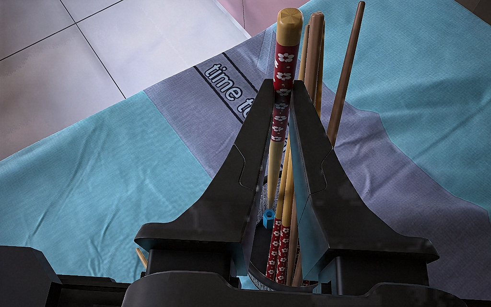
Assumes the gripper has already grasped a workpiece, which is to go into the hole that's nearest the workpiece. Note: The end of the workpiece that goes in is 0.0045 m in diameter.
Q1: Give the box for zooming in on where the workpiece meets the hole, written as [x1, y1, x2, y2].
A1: [210, 170, 310, 270]
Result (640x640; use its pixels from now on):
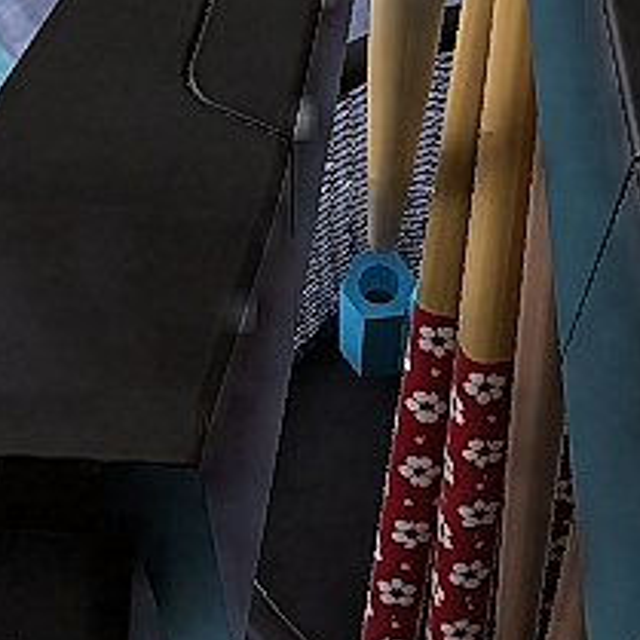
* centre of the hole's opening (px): x=379, y=284
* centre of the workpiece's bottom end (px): x=382, y=243
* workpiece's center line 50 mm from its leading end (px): x=392, y=143
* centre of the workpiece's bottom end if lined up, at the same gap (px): x=381, y=246
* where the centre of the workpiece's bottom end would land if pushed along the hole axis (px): x=379, y=280

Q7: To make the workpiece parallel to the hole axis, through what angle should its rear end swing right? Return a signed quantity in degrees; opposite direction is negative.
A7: -1

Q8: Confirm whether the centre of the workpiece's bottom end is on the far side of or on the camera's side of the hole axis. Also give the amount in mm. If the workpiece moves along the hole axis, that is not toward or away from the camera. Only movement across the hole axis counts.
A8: far side, 0.5 mm

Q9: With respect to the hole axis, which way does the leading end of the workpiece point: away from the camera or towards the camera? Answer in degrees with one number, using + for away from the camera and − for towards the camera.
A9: 4

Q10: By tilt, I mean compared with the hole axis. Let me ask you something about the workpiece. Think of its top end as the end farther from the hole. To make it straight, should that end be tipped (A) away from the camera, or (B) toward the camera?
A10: A
